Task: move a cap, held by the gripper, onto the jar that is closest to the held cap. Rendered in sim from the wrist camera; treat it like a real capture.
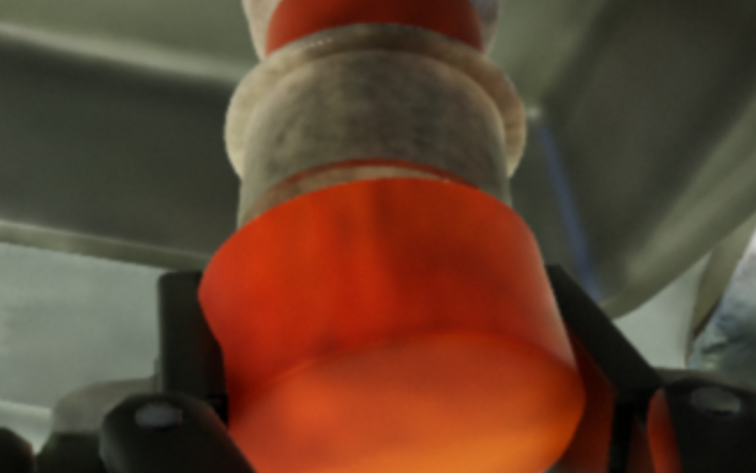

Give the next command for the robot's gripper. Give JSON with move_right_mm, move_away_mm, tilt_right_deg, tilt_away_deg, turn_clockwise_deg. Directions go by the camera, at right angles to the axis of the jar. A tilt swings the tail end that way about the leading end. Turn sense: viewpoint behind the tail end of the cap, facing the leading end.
{"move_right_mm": 1.0, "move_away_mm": 8.9, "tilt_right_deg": -9, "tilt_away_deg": -2, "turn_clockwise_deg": 0}
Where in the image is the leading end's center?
[366, 288]
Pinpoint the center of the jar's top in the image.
[373, 253]
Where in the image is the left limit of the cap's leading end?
[198, 309]
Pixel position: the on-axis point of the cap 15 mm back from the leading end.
[387, 389]
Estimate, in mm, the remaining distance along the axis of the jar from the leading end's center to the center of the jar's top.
13.0 mm
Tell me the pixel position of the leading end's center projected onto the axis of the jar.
[374, 329]
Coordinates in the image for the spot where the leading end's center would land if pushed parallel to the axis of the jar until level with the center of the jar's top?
[365, 211]
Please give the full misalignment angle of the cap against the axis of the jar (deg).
9
